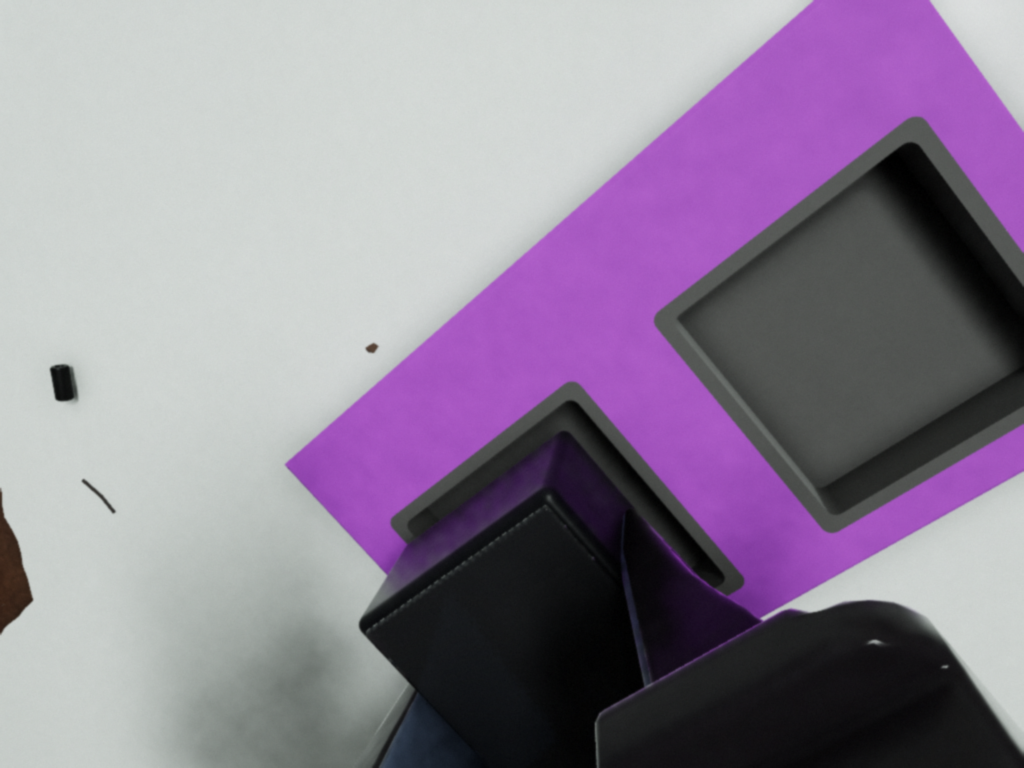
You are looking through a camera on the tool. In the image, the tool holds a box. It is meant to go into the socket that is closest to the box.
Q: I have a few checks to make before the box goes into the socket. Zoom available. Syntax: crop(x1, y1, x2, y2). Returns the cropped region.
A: crop(300, 258, 810, 768)
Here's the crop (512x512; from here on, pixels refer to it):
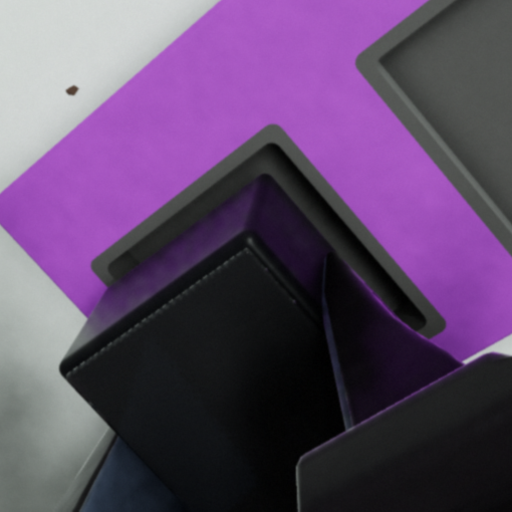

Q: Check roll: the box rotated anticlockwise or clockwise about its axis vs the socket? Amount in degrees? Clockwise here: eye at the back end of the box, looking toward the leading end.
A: Clockwise, 0.2 degrees

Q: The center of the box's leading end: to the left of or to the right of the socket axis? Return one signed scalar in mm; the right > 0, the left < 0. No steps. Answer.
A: -0.2

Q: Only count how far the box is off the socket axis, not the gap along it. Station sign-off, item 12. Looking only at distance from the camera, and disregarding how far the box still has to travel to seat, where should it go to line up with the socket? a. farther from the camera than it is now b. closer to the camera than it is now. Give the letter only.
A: b

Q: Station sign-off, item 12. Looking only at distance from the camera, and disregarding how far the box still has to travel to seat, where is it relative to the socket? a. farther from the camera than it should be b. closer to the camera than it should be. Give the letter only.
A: a

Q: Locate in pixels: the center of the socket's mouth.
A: (261, 294)

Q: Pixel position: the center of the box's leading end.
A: (256, 315)

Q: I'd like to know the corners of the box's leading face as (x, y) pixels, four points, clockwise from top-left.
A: (104, 288), (267, 167), (417, 343), (246, 444)

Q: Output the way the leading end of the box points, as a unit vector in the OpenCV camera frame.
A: [0.17, -0.29, 0.94]

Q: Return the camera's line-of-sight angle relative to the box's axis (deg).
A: 32.8 degrees

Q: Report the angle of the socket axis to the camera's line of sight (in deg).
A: 31.5 degrees

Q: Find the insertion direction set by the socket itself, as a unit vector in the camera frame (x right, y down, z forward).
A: [0.18, -0.29, 0.94]

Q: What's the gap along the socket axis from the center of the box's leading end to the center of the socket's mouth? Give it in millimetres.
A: 3.0 mm

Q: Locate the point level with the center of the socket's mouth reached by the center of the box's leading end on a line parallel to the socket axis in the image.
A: (257, 307)
